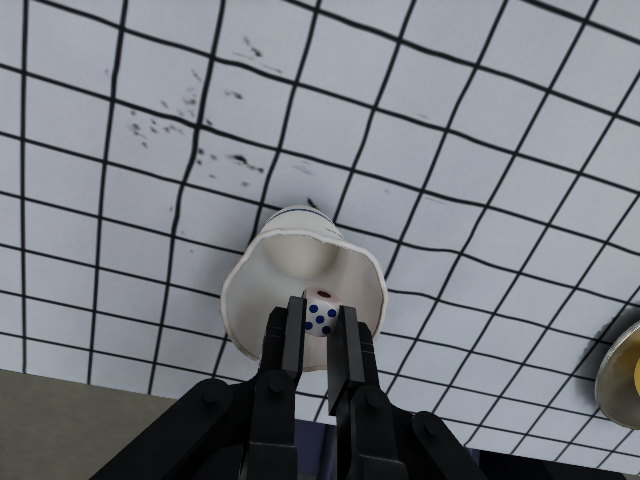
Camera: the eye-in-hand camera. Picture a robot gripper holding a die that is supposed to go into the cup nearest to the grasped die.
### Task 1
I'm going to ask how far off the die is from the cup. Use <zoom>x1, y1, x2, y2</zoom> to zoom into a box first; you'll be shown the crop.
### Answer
<zoom>140, 130, 480, 470</zoom>
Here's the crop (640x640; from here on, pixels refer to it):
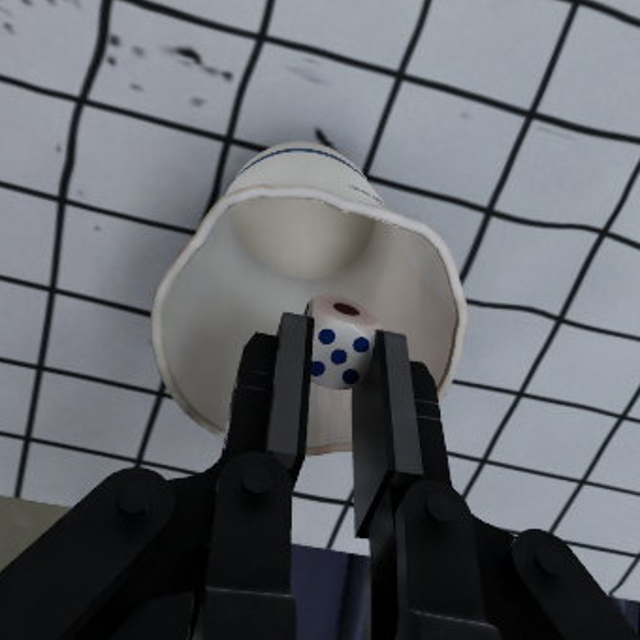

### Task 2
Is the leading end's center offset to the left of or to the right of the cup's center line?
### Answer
right

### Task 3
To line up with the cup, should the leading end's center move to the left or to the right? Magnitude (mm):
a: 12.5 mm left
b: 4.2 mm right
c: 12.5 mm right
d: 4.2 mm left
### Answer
d

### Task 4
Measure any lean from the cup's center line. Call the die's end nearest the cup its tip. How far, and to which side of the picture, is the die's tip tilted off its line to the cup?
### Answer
3° to the left

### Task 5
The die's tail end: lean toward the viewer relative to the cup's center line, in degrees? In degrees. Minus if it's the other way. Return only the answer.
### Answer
10

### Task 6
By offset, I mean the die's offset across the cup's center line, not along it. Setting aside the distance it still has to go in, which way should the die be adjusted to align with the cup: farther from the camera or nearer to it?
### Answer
Farther

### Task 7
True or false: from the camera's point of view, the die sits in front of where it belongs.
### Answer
True

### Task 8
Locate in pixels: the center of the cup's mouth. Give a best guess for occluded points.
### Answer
[316, 334]

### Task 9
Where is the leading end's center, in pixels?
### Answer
[333, 326]

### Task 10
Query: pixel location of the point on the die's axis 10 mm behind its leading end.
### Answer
[336, 344]

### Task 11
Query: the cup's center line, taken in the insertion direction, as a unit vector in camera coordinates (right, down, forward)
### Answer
[-0.04, -0.41, 0.91]

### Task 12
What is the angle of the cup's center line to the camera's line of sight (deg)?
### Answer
35

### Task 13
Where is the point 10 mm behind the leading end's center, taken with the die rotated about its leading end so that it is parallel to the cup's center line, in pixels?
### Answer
[335, 351]

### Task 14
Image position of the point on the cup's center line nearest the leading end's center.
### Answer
[316, 340]

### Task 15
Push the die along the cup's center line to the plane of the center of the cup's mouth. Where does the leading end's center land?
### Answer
[333, 320]

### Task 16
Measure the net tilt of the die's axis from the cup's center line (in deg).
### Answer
10
